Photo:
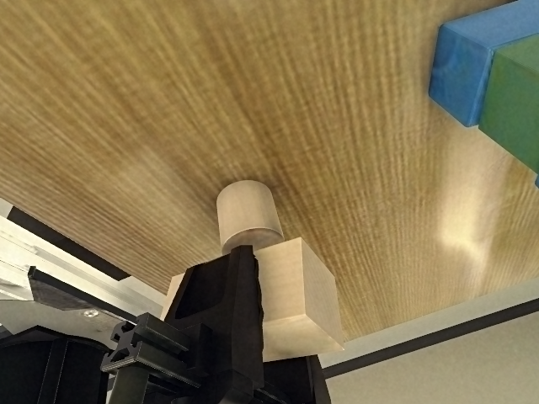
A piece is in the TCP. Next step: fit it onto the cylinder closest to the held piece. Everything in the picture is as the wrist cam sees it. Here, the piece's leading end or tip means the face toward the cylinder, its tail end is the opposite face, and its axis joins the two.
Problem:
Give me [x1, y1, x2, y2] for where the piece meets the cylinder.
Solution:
[110, 124, 390, 404]
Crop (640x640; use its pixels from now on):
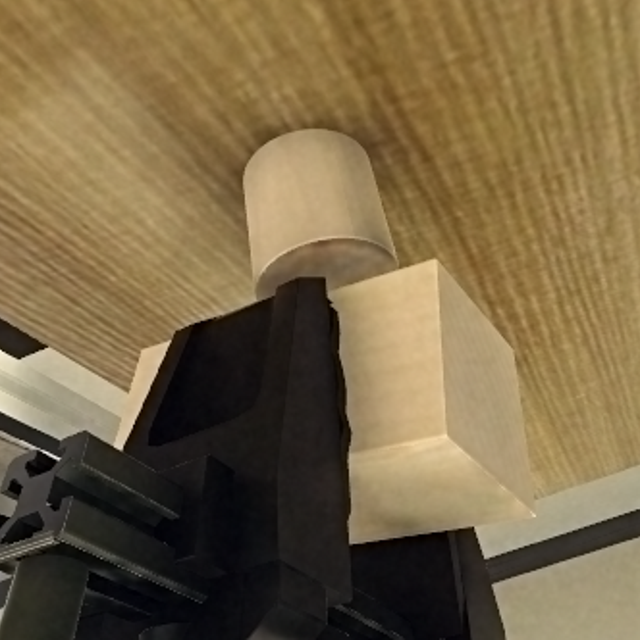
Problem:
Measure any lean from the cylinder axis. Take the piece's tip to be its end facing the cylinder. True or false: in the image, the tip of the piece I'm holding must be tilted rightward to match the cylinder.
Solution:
False
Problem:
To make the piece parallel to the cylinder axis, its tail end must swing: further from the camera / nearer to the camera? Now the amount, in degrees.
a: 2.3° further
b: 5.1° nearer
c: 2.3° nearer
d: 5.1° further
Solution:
a
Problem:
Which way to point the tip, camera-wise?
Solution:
Toward the camera.
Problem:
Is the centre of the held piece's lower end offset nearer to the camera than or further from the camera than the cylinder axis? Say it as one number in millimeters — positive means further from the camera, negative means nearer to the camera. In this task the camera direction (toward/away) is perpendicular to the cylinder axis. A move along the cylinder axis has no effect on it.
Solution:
-0.8
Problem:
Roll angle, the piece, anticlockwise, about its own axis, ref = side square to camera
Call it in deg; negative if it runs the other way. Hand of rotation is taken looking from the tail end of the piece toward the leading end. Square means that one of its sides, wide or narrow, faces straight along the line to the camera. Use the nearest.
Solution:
35.6
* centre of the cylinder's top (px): (328,285)
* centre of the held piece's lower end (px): (323,348)
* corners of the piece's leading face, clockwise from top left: (141,348), (441,254), (514,349), (237,416)
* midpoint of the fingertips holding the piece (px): (318,363)
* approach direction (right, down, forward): [-0.19, -0.71, 0.68]
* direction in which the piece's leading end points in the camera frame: [0.05, -0.71, 0.71]
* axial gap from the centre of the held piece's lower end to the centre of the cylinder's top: 14.0 mm
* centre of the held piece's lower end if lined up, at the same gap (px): (340,347)
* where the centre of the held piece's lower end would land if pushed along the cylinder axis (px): (312,286)
